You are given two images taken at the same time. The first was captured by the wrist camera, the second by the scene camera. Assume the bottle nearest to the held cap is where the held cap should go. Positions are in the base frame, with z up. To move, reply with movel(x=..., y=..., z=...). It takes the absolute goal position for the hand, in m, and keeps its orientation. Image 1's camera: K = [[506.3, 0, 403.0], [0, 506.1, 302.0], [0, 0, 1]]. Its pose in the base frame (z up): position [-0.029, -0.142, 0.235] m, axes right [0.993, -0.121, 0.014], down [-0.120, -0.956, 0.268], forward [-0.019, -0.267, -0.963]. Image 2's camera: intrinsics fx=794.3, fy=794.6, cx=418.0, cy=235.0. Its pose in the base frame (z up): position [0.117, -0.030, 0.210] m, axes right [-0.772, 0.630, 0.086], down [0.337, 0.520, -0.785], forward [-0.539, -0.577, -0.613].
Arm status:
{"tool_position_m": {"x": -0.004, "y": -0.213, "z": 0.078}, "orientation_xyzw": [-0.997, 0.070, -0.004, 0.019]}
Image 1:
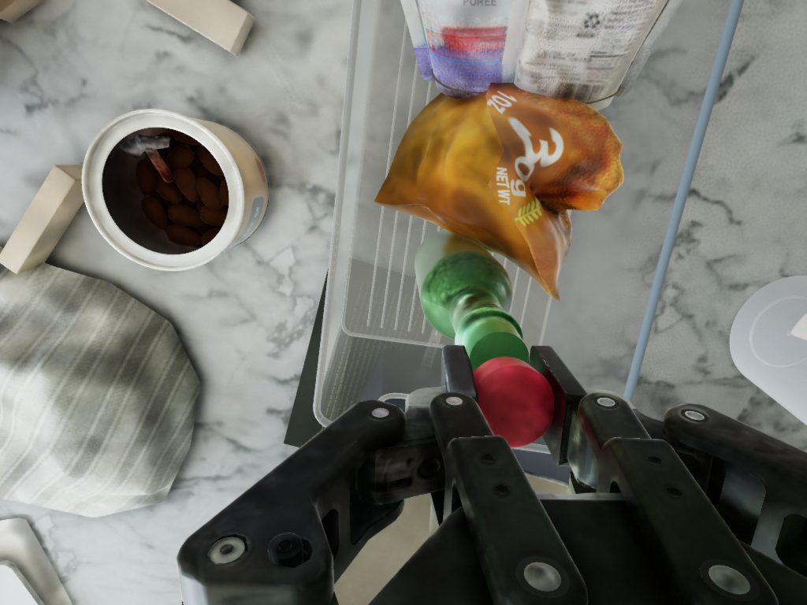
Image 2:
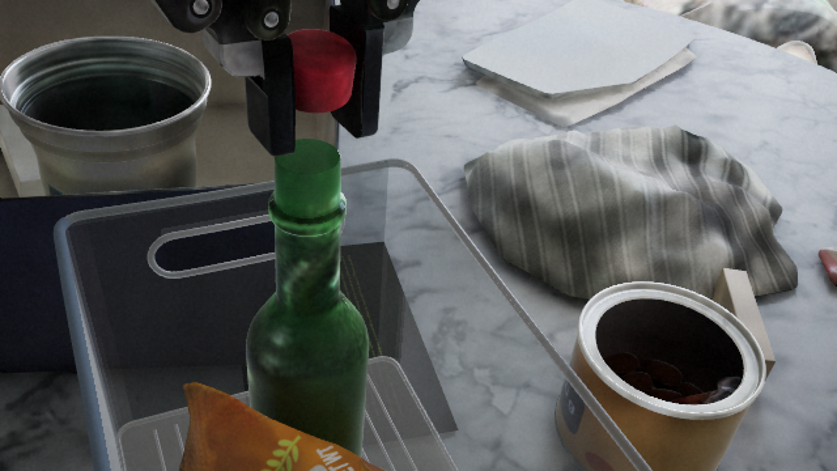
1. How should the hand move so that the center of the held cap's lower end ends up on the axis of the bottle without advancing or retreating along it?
movel(x=-0.001, y=-0.211, z=0.078)

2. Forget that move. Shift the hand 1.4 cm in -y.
movel(x=-0.004, y=-0.227, z=0.078)

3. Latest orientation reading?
[-0.997, 0.070, -0.004, 0.019]
